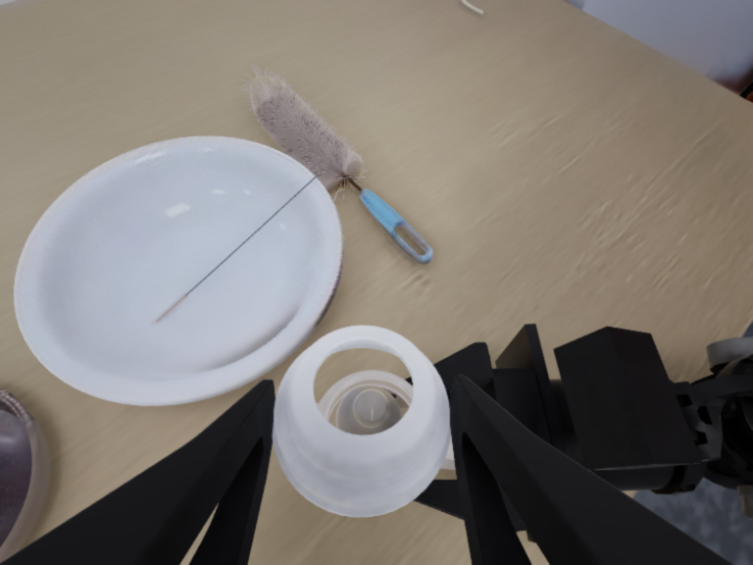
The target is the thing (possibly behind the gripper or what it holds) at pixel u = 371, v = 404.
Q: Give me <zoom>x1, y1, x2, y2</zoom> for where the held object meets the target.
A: <zoom>240, 305, 500, 565</zoom>
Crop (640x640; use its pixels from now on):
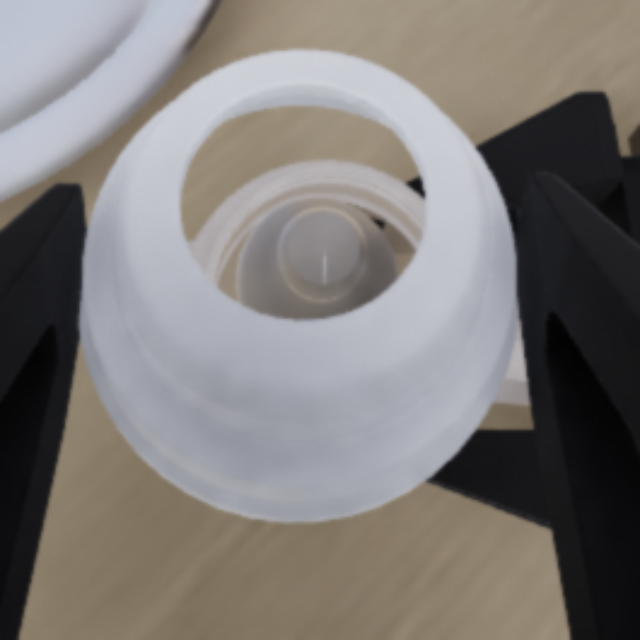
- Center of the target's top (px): (324, 245)
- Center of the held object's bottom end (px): (300, 276)
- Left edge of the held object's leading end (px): (83, 274)
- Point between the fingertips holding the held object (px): (303, 218)
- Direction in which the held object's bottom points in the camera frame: [-0.05, 0.62, 0.78]
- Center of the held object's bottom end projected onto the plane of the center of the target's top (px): (298, 290)
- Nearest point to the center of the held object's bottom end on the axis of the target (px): (328, 228)

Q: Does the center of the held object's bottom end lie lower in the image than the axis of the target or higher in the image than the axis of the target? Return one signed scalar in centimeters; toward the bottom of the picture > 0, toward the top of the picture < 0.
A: 0.57

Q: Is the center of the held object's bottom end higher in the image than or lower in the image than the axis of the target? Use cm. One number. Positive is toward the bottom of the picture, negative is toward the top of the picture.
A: 0.57

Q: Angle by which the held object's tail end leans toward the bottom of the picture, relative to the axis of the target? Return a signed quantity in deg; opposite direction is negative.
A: -10

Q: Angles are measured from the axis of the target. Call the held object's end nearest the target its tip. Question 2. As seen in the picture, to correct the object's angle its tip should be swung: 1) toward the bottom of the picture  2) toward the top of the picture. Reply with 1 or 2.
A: 2

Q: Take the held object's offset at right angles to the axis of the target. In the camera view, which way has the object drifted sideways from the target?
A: To the left

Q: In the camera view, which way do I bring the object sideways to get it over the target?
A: To the right
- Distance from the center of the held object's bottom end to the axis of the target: 0.66 cm
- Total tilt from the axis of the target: 10°
